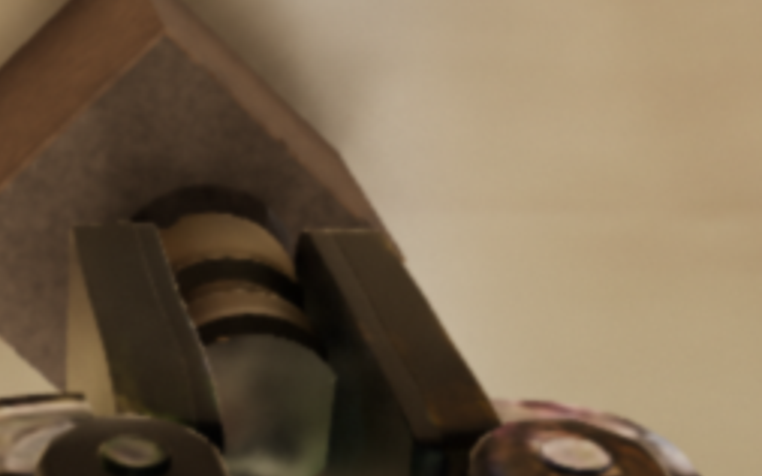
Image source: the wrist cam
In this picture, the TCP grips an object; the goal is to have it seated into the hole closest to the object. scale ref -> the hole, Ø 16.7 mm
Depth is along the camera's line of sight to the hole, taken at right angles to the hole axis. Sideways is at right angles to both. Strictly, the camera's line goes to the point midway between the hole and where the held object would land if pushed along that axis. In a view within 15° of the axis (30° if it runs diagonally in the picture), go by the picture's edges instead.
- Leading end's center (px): (204, 289)
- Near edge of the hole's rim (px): (171, 190)
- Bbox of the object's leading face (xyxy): [115, 207, 293, 368]
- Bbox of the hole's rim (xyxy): [109, 185, 294, 356]
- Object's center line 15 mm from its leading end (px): (233, 373)
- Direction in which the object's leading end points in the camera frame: [-0.03, -0.32, 0.95]
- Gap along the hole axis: 0.0076 m
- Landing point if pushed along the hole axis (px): (190, 253)
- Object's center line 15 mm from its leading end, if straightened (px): (234, 367)
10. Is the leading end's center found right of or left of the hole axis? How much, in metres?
0.0004 m left
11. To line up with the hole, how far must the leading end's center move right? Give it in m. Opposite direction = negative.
0.0004
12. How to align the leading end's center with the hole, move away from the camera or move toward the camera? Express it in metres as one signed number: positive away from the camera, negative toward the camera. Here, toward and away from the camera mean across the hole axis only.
0.0020
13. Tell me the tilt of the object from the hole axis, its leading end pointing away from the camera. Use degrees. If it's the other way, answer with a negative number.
-1.5
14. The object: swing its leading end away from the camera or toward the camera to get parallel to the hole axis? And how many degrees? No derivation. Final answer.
1.5° away
